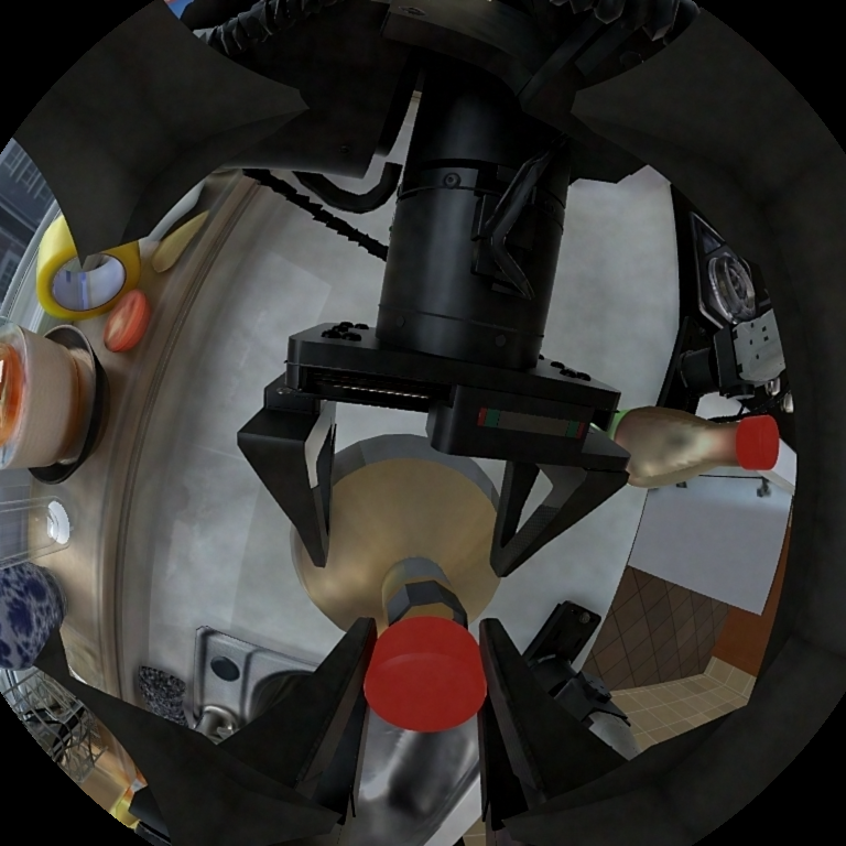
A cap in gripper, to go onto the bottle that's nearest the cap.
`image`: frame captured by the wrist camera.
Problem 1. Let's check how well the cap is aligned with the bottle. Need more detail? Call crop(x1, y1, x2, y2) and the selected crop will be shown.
crop(350, 570, 500, 720)
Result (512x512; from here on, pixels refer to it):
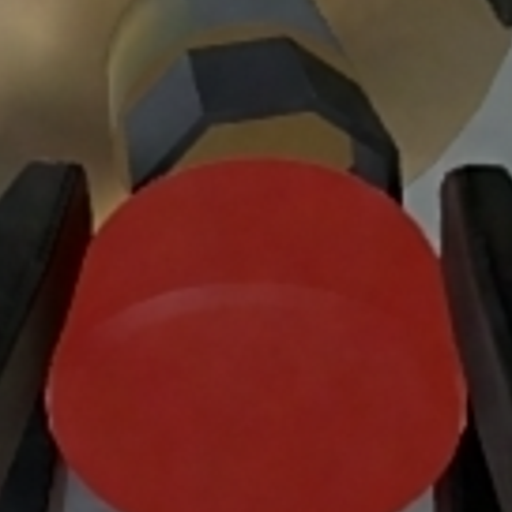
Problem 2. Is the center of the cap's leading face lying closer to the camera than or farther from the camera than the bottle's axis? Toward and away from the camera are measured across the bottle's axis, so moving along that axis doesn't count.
farther
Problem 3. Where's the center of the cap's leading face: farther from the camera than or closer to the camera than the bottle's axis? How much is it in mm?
3.8 mm farther
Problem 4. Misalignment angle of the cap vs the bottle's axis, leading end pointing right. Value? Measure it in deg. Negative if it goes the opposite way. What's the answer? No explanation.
11
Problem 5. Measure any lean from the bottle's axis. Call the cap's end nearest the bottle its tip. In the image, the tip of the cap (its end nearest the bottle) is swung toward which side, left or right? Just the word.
right
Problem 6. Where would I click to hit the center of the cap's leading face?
[261, 291]
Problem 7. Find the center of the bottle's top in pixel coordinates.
[272, 218]
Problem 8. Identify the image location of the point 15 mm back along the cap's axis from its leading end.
[256, 395]
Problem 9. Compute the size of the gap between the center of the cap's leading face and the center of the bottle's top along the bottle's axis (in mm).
5.9
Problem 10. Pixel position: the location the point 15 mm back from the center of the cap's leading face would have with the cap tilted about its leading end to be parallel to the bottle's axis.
[291, 388]
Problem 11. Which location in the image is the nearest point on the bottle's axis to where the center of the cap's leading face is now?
[284, 250]
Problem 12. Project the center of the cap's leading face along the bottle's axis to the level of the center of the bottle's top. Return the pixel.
[251, 258]
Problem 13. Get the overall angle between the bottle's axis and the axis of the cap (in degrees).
11
